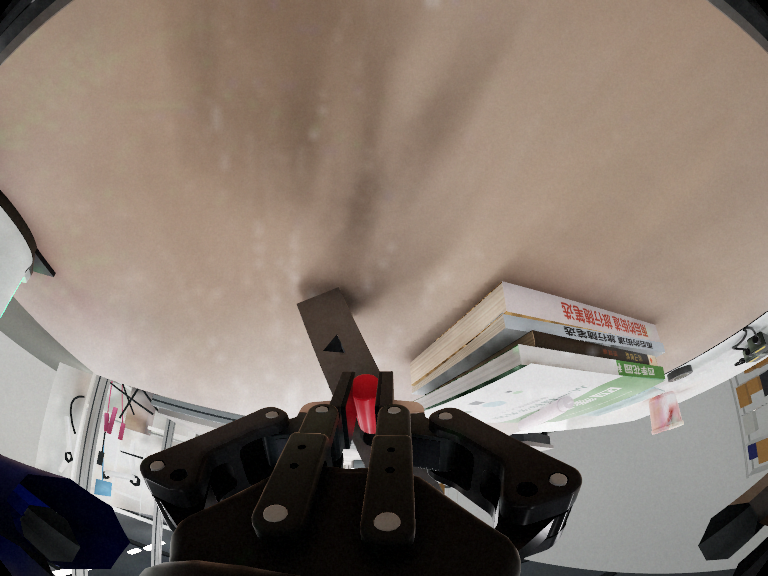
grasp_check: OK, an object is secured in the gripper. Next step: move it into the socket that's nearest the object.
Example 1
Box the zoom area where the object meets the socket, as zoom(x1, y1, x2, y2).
zoom(320, 370, 420, 470)
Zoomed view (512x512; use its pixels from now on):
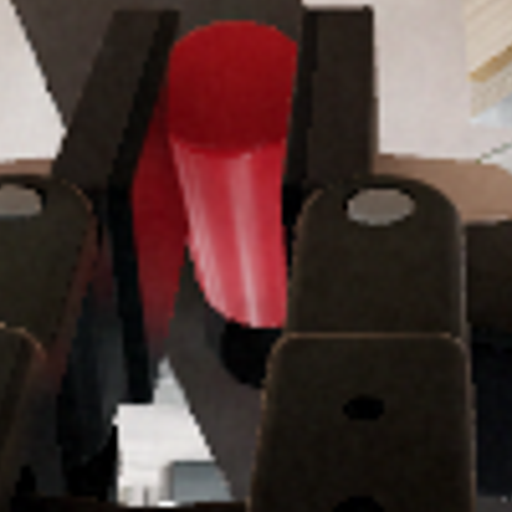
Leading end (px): [268, 271]
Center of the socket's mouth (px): [281, 318]
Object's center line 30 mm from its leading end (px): [243, 136]
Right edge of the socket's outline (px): [360, 318]
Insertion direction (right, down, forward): [0.02, 0.56, 0.83]
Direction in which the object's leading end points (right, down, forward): [0.05, 0.76, 0.65]
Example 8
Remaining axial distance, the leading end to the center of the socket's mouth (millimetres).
Unclear when looking along the axis: about 0 to 15 mm. A look from the side would help.
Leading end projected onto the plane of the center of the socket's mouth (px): [270, 277]
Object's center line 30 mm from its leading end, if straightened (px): [250, 217]
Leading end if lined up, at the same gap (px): [279, 313]
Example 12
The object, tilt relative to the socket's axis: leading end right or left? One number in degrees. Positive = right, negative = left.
2
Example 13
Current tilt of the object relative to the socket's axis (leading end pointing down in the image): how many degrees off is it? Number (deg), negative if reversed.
16
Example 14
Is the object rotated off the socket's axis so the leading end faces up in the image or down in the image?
Down
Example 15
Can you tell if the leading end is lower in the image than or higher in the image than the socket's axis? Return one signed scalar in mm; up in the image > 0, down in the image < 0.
5
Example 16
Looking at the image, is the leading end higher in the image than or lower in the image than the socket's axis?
Higher
